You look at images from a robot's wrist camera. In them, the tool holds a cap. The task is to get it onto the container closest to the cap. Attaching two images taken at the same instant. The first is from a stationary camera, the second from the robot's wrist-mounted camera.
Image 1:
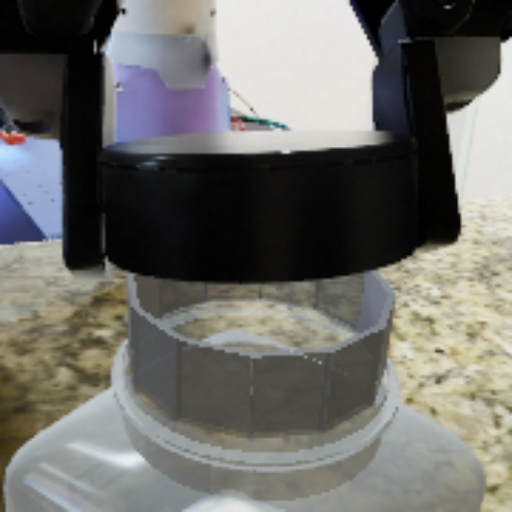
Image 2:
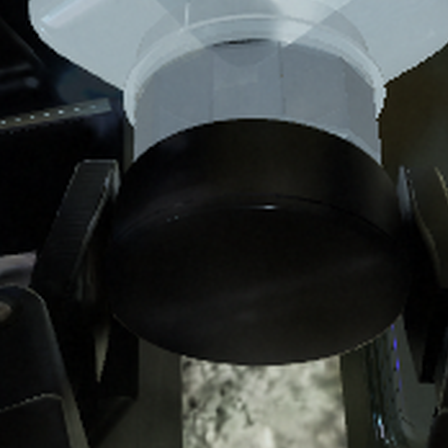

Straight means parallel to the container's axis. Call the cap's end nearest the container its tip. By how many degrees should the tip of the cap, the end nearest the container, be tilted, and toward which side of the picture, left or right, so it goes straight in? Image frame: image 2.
3° to the left
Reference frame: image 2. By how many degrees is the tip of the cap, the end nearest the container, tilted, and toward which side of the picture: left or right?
3° to the right
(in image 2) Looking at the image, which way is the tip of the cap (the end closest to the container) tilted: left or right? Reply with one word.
right
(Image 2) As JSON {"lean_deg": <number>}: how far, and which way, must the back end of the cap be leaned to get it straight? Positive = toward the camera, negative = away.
{"lean_deg": -13}
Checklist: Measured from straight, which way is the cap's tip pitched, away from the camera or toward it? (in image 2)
The tip is pitched 13° away from the camera.
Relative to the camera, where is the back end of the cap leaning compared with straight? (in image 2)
Toward the camera
